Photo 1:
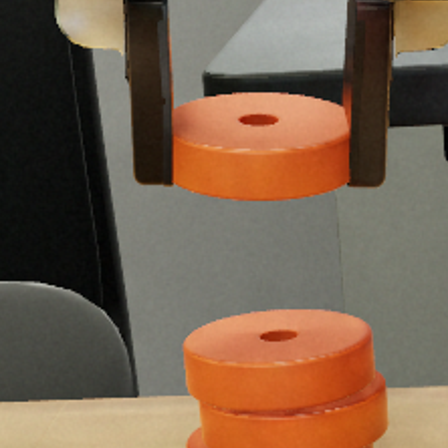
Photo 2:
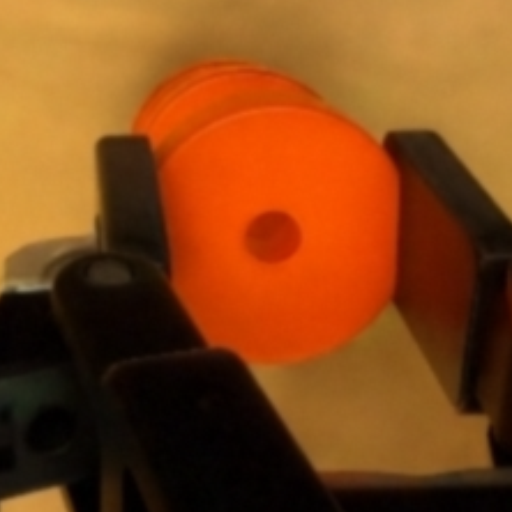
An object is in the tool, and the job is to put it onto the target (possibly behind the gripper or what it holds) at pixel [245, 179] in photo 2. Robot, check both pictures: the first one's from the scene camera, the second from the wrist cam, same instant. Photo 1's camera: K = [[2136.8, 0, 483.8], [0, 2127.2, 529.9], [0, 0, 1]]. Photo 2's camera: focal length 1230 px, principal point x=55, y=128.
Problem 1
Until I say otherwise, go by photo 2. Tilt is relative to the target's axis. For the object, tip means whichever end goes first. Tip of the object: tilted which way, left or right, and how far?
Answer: 4° to the left
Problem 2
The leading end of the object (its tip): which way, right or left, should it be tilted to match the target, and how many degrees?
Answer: Right, 4°
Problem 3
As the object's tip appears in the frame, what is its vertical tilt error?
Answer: Tip tilted up
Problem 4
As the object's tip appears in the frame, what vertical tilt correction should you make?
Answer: Tip tilted down
